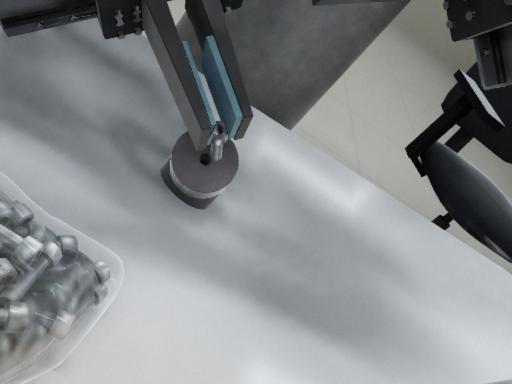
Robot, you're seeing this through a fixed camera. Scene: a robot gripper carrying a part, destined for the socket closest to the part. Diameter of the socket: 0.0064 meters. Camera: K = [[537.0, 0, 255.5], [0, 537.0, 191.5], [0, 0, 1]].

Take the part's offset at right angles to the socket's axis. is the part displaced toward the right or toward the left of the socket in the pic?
toward the right

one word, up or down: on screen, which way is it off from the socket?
down

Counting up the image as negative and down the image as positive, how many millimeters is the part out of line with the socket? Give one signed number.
+1.6 mm

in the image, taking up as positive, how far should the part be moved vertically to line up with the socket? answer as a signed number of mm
+1.6 mm

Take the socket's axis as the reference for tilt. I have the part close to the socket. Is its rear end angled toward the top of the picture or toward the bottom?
Top

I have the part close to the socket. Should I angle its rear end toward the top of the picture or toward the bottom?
Bottom

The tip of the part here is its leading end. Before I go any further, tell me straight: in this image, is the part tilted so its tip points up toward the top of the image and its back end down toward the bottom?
No

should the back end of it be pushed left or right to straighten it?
right
